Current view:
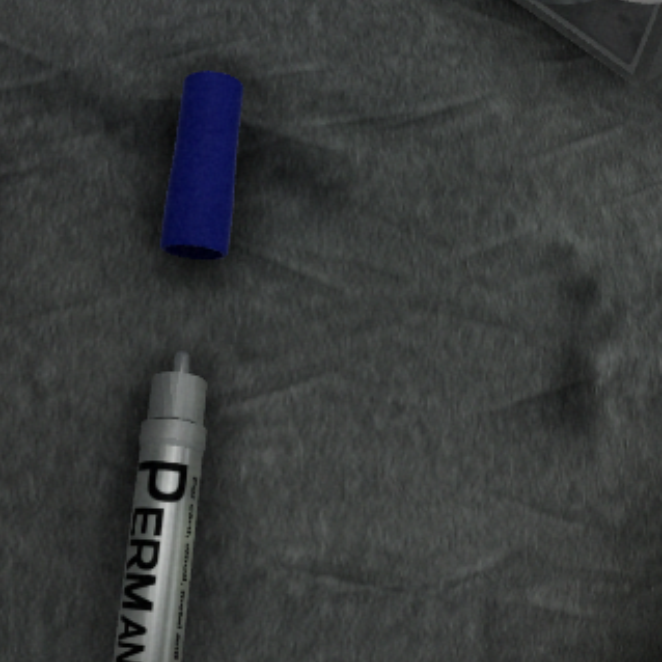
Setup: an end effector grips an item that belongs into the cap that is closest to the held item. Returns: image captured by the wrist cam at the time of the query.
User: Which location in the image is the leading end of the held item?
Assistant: (183, 351)
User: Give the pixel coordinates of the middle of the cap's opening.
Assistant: (193, 252)
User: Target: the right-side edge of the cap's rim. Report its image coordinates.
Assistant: (223, 255)
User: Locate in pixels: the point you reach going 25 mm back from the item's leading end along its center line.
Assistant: (171, 450)
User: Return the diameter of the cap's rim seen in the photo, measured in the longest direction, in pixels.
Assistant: 59
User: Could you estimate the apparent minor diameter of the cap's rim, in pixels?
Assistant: 13
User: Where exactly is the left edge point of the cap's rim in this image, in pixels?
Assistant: (164, 248)
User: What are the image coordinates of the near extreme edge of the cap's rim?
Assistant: (194, 245)
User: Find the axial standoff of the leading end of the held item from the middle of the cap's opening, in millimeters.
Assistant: 23.9
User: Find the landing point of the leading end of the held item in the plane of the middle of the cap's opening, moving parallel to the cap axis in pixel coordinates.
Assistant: (194, 256)
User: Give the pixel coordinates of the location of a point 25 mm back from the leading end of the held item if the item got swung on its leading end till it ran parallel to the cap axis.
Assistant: (171, 453)
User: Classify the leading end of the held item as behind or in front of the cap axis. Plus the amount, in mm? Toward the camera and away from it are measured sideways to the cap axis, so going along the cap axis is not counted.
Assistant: Unclear from this view: probably between 1.0 mm behind and 11.0 mm behind. I'd look again from closer, or from another side.
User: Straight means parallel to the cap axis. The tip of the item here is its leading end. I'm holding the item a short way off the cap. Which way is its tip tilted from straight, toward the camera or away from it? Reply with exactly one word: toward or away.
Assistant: away
